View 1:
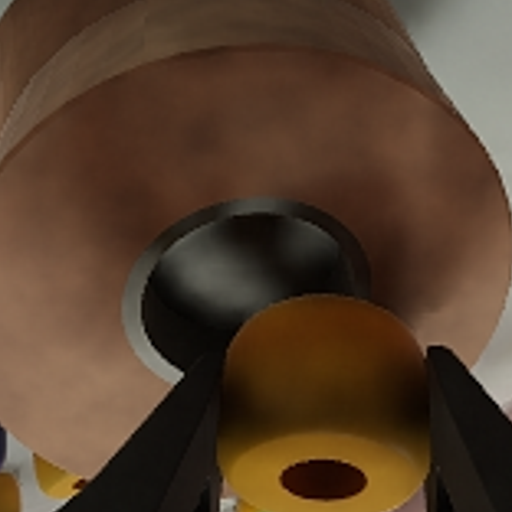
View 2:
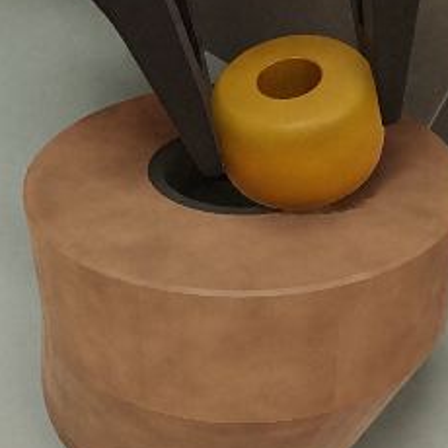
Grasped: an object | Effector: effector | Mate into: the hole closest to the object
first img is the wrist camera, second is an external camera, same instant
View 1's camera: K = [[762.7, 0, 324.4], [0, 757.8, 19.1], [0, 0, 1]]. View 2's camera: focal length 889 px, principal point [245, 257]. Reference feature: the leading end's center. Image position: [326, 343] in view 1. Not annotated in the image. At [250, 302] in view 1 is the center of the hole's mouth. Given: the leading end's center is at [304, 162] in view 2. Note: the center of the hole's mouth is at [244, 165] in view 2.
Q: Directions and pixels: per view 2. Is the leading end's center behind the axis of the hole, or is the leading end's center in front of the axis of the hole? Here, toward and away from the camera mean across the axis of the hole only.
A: in front
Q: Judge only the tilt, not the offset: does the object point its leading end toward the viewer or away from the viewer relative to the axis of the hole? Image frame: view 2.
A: away
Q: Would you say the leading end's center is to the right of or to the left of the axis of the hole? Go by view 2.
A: right
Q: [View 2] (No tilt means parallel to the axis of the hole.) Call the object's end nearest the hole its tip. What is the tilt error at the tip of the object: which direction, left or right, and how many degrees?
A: Right, 9.9°
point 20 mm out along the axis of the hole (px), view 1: [266, 421]
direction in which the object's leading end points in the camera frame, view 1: [0.02, -0.57, 0.82]
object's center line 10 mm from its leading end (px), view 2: [296, 118]
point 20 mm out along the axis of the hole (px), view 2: [243, 60]
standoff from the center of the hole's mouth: 3.4 mm
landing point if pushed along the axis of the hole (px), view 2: [304, 179]
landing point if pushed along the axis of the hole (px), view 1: [322, 326]
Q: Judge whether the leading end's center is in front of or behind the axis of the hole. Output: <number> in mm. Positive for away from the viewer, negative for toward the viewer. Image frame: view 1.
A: 7.4
